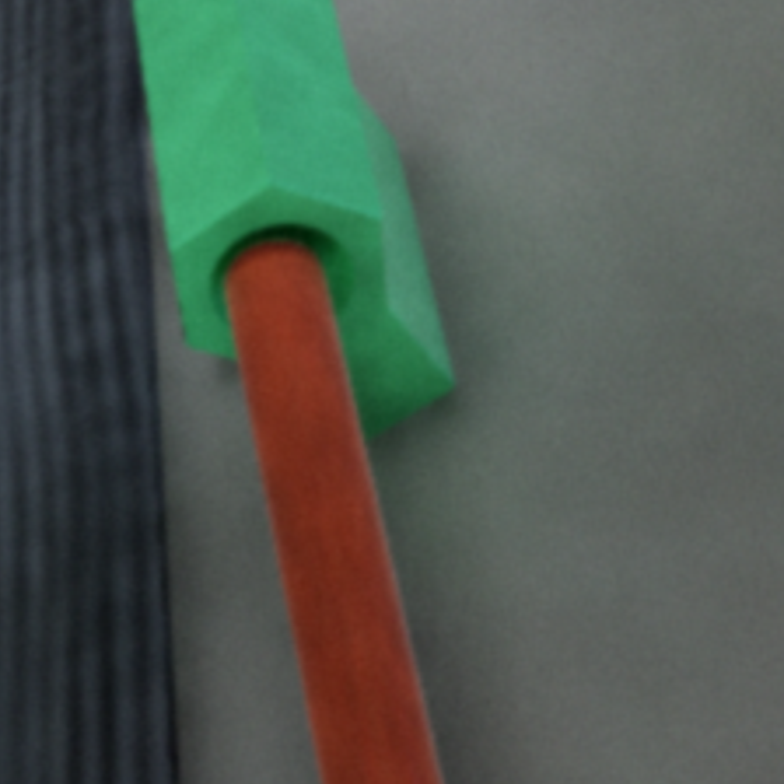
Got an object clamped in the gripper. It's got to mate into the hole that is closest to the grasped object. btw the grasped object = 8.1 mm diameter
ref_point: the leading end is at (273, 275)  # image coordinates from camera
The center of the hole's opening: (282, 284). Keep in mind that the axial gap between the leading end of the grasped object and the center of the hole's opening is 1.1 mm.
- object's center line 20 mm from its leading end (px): (312, 460)
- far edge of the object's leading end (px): (280, 313)
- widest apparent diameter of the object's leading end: 102 px
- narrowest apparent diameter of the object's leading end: 77 px
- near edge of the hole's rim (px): (271, 225)
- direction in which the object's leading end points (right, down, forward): [-0.16, -0.83, 0.53]
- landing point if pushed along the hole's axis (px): (271, 267)
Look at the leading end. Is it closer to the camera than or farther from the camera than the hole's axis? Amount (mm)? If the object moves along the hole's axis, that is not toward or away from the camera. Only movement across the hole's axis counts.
1.9 mm closer
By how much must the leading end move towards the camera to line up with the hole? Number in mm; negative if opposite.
-1.9
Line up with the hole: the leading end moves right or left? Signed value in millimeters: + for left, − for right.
-0.6
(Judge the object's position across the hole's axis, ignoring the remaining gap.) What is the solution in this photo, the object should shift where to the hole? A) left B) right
B
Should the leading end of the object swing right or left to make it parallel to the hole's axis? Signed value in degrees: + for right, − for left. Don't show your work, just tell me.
1
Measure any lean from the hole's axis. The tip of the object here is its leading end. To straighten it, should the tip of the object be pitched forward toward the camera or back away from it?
The tip should be pitched back away from the camera.
